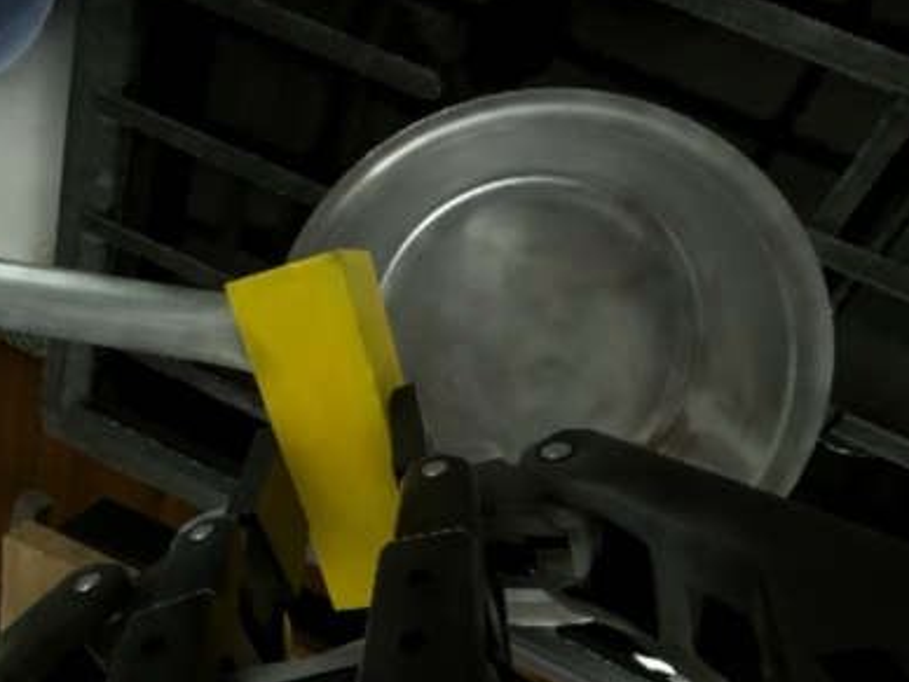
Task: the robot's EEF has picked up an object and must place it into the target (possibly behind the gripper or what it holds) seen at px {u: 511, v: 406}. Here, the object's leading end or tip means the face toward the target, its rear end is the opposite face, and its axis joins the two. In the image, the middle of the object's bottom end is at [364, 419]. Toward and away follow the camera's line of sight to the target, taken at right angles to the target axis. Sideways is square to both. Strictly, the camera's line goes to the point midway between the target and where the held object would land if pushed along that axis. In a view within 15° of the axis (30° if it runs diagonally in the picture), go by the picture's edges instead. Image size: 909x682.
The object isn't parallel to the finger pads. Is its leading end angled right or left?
right
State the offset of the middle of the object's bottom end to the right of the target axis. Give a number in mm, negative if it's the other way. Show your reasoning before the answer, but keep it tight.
Leading end at [364, 419], target at [511, 406]
Gap along the axis ≈ 24.6 mm
Pushed straight in, it lands at [386, 393]
Its miss has a component of 118.4 px left
Scale that way ≈ 3.38 px/mm
Offset = 118.4 / 3.38 = 35.0 mm
Answer: -35.0
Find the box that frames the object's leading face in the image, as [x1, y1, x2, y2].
[272, 248, 447, 558]
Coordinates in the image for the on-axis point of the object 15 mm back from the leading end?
[349, 437]
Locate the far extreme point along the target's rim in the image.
[413, 589]
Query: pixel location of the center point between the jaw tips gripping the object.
[349, 447]
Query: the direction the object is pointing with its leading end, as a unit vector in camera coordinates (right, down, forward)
[0.21, -0.34, 0.92]
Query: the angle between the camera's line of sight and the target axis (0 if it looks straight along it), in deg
18
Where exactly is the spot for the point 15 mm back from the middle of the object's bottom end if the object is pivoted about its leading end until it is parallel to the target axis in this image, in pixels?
[347, 439]
